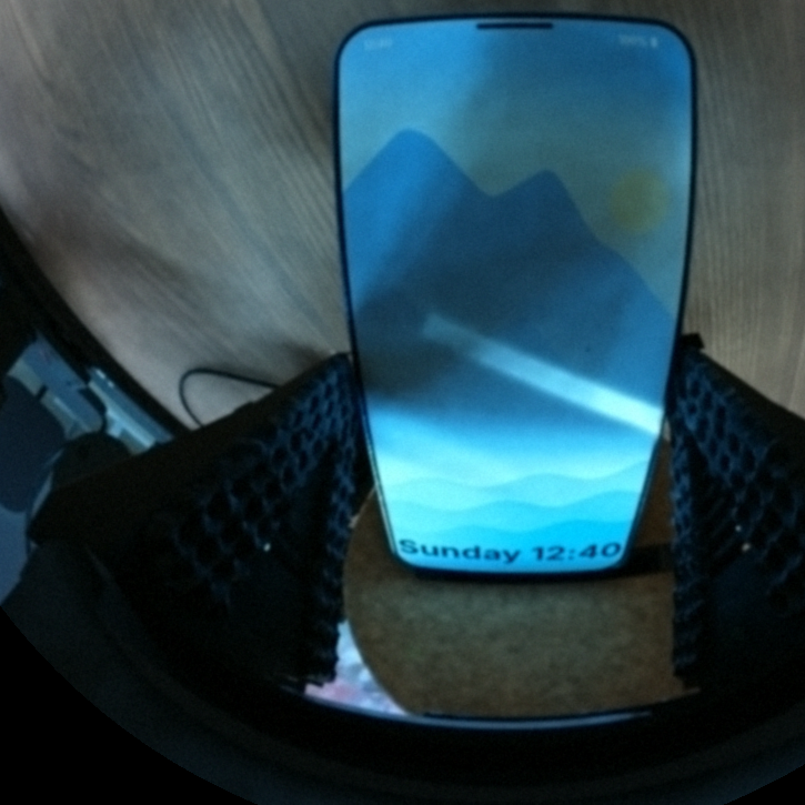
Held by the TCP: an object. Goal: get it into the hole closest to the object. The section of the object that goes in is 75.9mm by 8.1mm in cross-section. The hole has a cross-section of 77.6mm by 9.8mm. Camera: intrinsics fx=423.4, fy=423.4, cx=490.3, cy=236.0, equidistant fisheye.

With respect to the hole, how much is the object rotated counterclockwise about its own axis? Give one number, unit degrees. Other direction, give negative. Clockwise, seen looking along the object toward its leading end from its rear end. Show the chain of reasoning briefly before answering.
Across its leading end, its midline runs from (411, 558) to (607, 562)
Matched to the hole, that would run from (411, 559) to (607, 561)
So it's rolled about 1° clockwise
Final answer: -1

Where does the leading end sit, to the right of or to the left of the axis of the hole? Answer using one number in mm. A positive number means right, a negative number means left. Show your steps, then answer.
Leading end at (509, 565), hole at (551, 569)
Gap along the axis ≈ 4.1 mm
Pushed straight in, it lands at (509, 568)
Its miss has a component of 42.2 px left
Scale that way ≈ 2.93 px/mm
Offset = 42.2 / 2.93 = 14.4 mm
Final answer: -14.4

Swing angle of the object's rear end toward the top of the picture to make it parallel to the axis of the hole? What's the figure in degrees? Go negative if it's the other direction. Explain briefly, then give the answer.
Leading end at (509, 565)
50 mm back along its center line: (512, 465)
If it were straight, that would be at (511, 526)
The difference has a component of 65.6 px toward the top of the picture
At about 3.5 px/mm, that's 65.6 / 3.5 = 18.7 mm
Its rear end leans asin(18.7 / 50) = 22° that way, so its leading end points toward the bottom of the picture
Final answer: -22
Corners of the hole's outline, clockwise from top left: (439, 553), (657, 546), (661, 570), (437, 578)
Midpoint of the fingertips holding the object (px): (514, 379)
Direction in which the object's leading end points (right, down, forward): [0.01, 0.98, 0.21]
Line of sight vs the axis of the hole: 12°
